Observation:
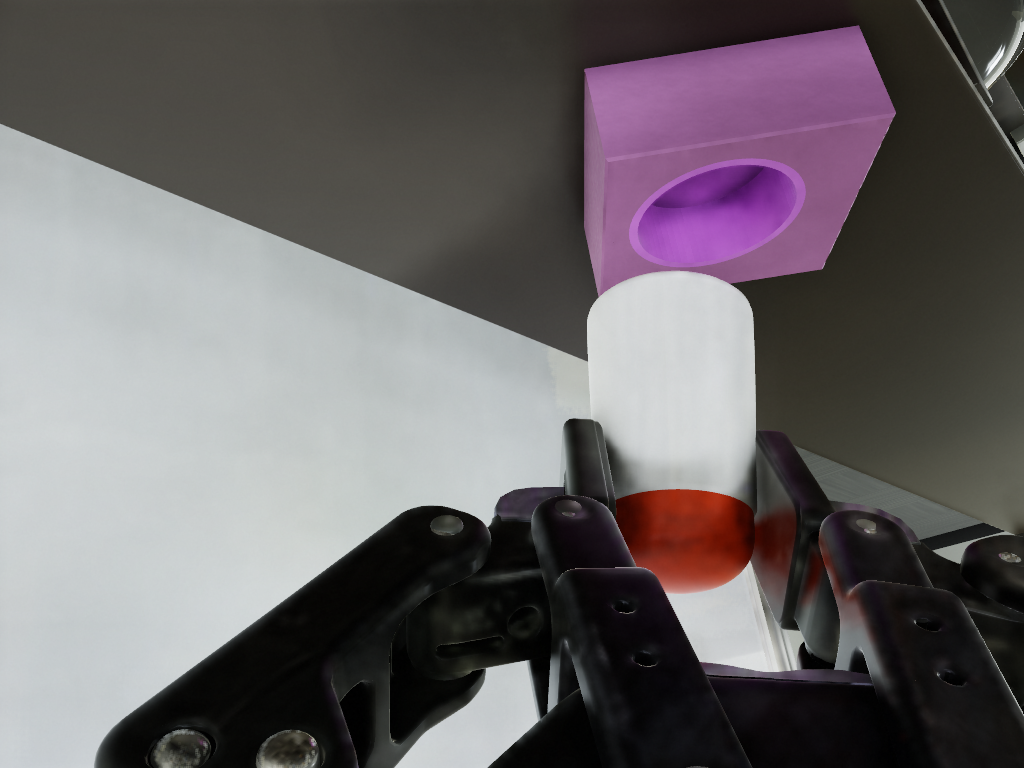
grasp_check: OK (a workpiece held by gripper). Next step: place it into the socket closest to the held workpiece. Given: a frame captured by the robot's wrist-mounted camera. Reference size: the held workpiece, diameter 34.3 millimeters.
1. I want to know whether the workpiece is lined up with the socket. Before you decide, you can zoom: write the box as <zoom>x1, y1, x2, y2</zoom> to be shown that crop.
<zoom>370, 0, 960, 590</zoom>
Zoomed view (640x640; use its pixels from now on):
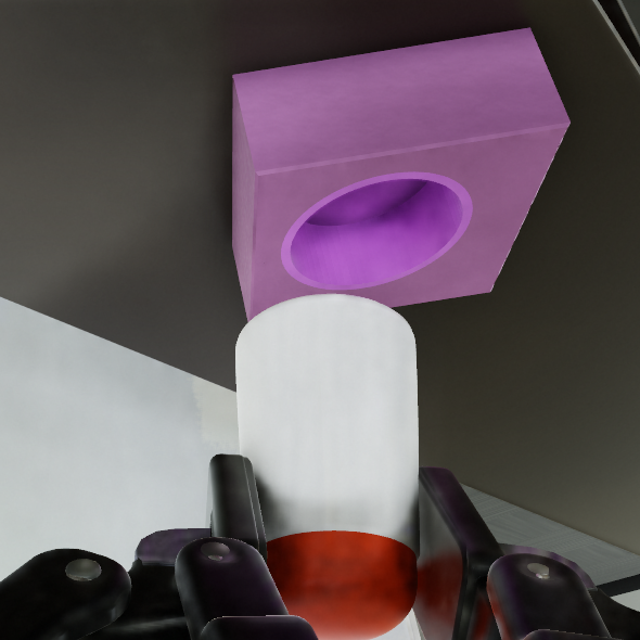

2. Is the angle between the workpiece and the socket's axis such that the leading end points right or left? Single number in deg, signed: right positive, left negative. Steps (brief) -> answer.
Leading end at (323, 341)
50 mm back along its center line: (332, 587)
If it were straight, that would be at (384, 590)
The difference has a component of 47.6 px left
At about 5.91 px/mm, that's 47.6 / 5.91 = 8.1 mm
Its rear end leans asin(8.1 / 50) = 9° that way, so its leading end points right
Final answer: 9

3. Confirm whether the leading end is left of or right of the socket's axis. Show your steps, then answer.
Leading end at (323, 341), socket at (375, 236)
Gap along the axis ≈ 21.6 mm
Pushed straight in, it lands at (301, 250)
Its miss has a component of 75.3 px left
Scale that way ≈ 5.02 px/mm
Offset = 75.3 / 5.02 = 15.0 mm
Final answer: Left

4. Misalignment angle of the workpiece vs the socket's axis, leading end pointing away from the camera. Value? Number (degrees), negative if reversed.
7

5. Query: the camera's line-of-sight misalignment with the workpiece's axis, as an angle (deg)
56

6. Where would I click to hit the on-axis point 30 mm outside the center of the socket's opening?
(412, 364)

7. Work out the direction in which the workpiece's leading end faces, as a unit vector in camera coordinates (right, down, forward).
[0.06, -0.87, 0.48]

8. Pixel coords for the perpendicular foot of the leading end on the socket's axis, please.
(401, 326)

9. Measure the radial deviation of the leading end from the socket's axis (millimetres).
15.2
